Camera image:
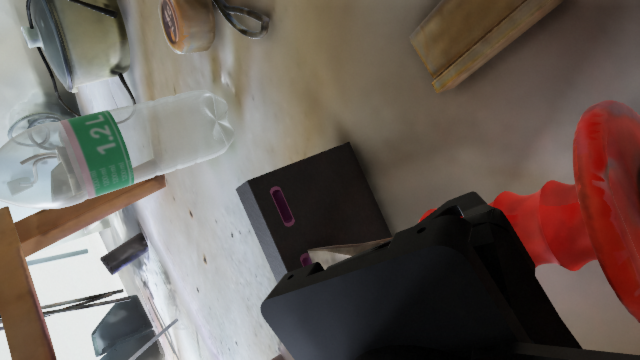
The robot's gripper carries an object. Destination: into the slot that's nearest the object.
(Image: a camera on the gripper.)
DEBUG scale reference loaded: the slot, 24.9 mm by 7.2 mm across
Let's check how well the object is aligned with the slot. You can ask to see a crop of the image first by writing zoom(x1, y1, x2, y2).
zoom(250, 240, 350, 340)
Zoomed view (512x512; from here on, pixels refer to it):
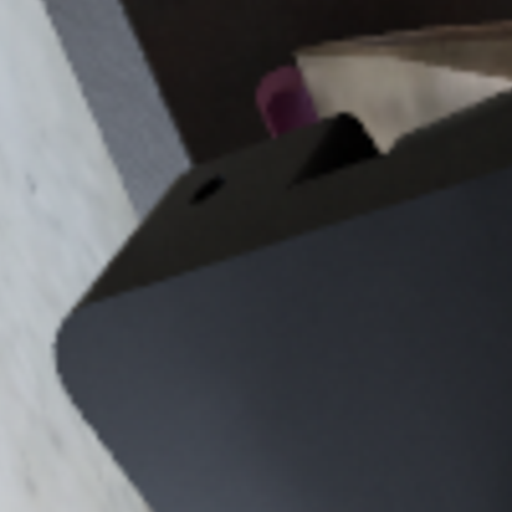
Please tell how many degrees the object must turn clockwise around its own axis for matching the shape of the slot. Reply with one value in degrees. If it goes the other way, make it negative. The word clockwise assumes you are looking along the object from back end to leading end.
-1
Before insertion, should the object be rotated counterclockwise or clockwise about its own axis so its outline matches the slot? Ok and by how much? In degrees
counterclockwise, 1 deg
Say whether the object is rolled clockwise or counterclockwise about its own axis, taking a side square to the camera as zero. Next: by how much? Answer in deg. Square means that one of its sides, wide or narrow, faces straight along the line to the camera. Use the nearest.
counterclockwise, 17 deg
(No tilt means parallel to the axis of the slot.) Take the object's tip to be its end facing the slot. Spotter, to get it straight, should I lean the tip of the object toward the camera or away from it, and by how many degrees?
Away from the camera, 7°
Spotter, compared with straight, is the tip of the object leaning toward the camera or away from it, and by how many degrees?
Toward the camera, 7°
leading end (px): (327, 131)
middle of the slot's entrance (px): (319, 171)
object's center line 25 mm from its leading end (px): (439, 114)
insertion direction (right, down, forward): [-0.47, 0.24, 0.85]
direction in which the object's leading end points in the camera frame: [-0.58, 0.25, 0.78]
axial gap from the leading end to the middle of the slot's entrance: 4.9 mm
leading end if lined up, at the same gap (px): (335, 169)
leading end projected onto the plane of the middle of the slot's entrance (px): (311, 134)
